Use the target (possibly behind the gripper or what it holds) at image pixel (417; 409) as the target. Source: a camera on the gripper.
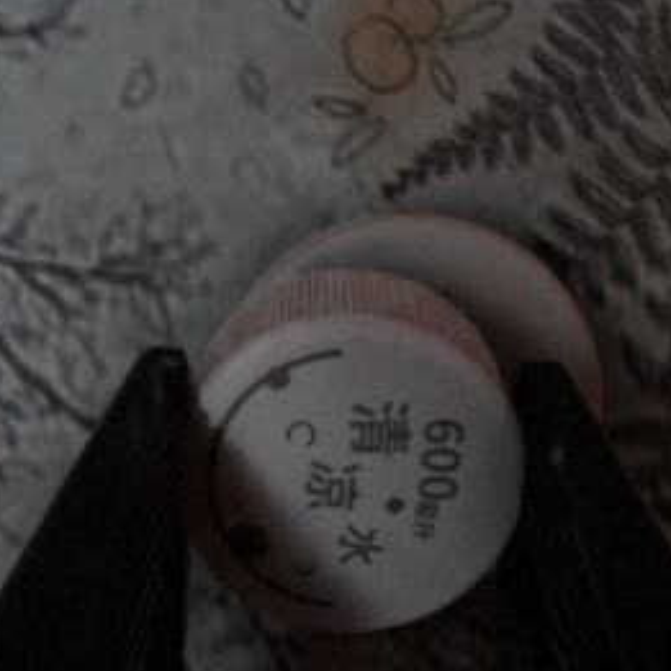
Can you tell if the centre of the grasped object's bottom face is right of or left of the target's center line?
left
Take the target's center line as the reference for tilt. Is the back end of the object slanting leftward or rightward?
It slants leftward.
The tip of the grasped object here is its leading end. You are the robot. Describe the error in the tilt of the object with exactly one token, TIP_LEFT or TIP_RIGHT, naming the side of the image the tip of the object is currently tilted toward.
TIP_RIGHT
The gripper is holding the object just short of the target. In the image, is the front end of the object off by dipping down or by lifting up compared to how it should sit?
up
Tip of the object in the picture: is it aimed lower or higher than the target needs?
higher
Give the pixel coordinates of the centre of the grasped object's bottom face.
[347, 421]
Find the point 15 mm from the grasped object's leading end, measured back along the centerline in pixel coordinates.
[351, 484]
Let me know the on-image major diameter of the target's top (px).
390 px
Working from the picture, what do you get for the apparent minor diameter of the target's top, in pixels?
376 px
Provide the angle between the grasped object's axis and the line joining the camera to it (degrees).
20 degrees
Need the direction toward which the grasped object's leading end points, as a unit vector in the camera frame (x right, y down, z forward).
[-0.02, -0.02, 1.00]
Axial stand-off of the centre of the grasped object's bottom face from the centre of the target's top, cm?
Can't tell exactly when looking along the axis: probably 0.00 to 0.80 cm. A look from the side would settle it.
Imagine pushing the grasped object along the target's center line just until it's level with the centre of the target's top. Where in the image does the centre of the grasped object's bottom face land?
[343, 415]
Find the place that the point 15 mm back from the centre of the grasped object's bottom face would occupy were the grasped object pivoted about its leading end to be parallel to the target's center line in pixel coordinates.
[364, 451]
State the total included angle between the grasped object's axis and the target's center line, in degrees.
11 degrees
